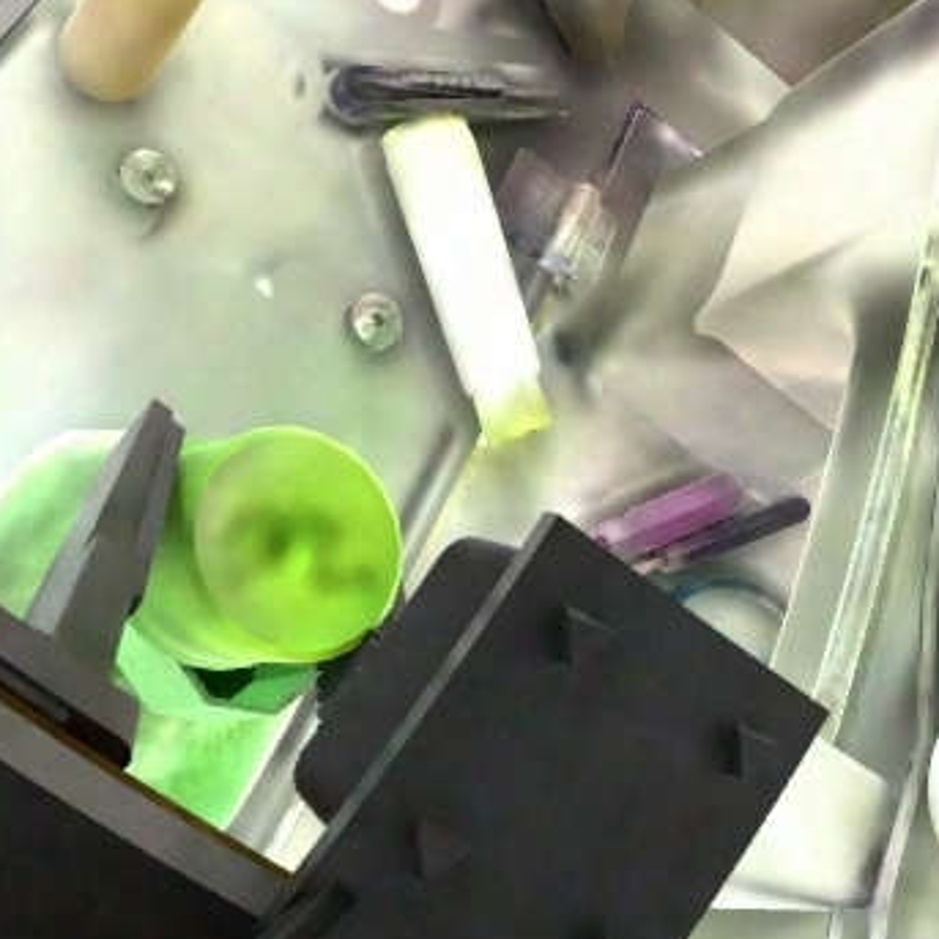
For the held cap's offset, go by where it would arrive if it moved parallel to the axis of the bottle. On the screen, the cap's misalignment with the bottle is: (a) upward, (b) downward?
(a) upward
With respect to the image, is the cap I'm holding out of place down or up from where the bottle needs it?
up
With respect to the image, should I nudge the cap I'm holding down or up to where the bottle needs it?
down
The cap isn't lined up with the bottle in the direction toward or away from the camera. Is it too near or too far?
Too near
